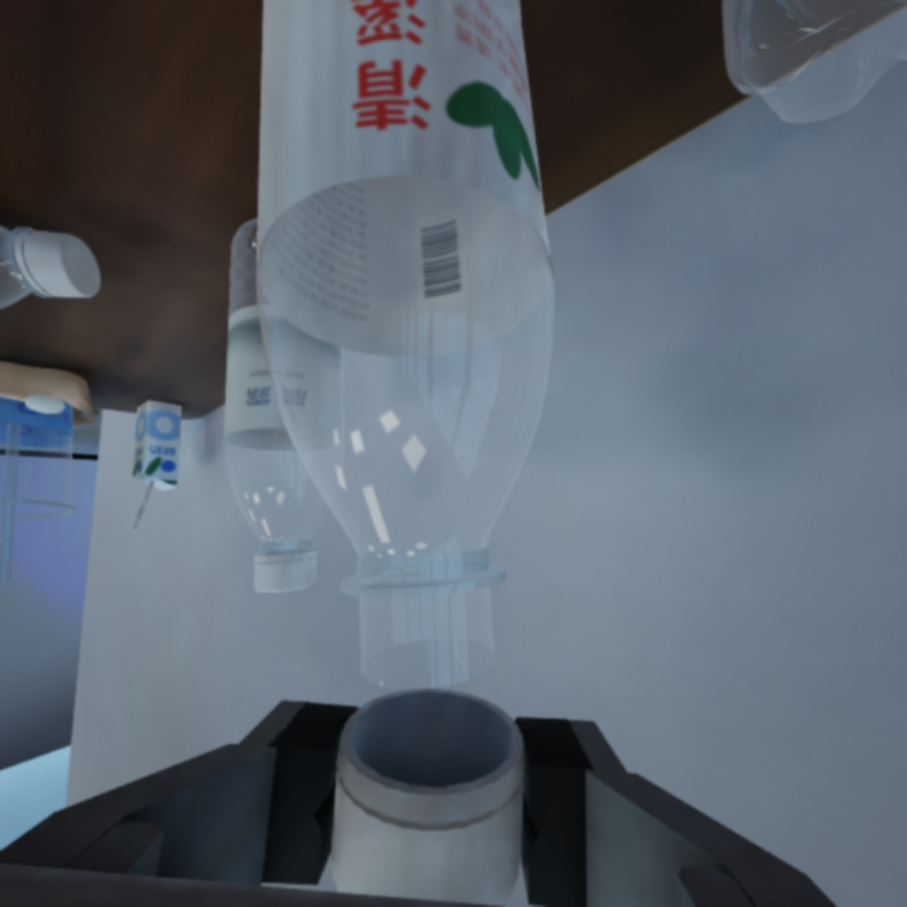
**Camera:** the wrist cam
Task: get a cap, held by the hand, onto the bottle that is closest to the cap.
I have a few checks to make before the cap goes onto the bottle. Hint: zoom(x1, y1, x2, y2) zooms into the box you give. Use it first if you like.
zoom(230, 507, 630, 907)
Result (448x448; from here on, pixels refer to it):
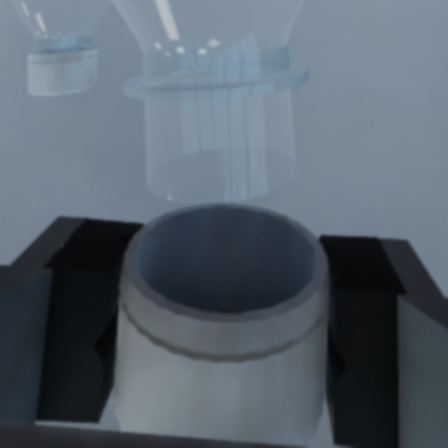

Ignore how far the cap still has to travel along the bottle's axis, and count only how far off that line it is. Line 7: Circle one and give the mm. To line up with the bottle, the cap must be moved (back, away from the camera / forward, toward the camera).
Back, away from the camera, 7.9 mm

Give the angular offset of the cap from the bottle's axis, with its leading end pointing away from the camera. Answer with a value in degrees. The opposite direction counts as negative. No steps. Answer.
-1.2

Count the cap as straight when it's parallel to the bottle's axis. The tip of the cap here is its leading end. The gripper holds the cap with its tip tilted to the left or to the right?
The tip is tilted to the right.

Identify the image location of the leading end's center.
[227, 249]

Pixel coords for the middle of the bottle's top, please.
[218, 85]

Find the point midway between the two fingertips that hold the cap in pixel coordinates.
[229, 269]

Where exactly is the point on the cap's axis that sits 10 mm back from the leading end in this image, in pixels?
[223, 322]

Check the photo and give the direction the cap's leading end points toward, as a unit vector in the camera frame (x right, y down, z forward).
[0.05, -0.99, 0.16]

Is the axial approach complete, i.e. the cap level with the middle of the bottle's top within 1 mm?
No

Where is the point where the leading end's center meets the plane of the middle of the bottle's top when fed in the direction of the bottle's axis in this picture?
[219, 93]

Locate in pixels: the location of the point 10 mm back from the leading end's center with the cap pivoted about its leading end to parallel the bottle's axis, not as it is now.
[230, 322]
